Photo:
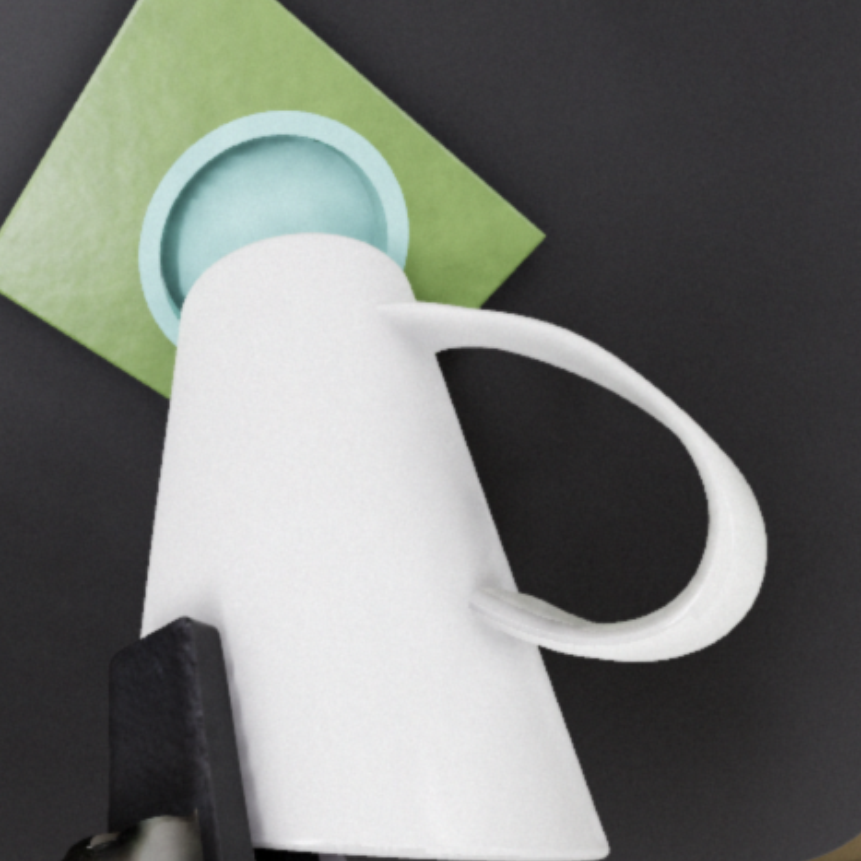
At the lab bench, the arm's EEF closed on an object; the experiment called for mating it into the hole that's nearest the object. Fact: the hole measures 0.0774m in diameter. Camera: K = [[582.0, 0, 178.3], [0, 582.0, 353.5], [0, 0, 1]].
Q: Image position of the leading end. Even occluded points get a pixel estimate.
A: (292, 314)
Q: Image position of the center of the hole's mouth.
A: (273, 257)
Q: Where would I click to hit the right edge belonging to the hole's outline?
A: (388, 256)
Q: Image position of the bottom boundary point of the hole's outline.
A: (266, 363)
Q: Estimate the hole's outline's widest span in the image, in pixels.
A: 238
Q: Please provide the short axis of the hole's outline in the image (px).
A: 217
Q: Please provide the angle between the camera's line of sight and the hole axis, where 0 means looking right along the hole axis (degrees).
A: 16
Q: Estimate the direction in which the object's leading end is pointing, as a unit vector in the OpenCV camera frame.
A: [0.04, -0.80, 0.60]
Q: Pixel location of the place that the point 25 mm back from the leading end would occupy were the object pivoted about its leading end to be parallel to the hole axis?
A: (310, 342)
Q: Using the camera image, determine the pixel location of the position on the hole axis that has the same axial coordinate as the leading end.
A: (283, 270)
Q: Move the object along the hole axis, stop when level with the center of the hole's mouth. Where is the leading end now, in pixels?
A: (281, 297)
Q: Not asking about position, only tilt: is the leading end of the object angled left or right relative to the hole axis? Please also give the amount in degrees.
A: 3° right
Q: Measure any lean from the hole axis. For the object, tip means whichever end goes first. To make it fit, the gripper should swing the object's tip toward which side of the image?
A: Left
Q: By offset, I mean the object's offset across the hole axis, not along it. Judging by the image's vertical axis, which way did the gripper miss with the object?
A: Down
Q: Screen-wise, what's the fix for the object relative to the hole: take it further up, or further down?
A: Take it further up on the screen.
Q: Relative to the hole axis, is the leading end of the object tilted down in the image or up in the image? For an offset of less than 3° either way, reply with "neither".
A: Up
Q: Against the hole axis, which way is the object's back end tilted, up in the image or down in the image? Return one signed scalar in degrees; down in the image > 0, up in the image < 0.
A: 31
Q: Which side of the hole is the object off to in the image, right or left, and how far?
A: Right, 4 mm
